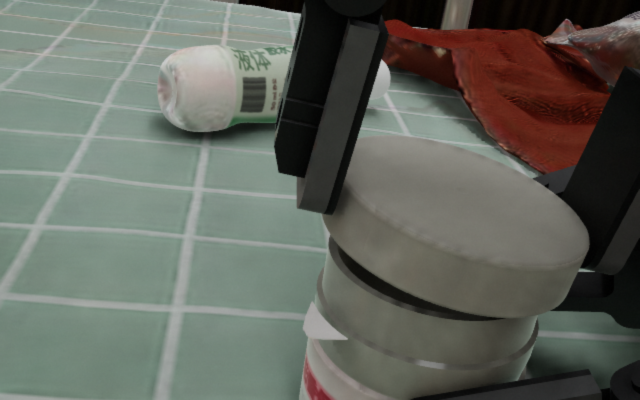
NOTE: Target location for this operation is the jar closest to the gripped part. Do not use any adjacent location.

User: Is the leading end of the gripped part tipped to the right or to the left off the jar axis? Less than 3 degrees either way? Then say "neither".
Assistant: left
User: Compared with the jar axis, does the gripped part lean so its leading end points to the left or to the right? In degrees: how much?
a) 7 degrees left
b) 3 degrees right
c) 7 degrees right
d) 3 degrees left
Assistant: a
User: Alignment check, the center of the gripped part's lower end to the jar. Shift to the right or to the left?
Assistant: left
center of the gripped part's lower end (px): (443, 238)
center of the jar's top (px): (436, 256)
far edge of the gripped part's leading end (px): (454, 192)
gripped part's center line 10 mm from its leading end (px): (459, 197)
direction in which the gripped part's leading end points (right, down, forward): [-0.25, 0.86, 0.44]
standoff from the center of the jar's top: 4.1 mm
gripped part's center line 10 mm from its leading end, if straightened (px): (453, 195)
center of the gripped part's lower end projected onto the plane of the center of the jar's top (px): (439, 255)
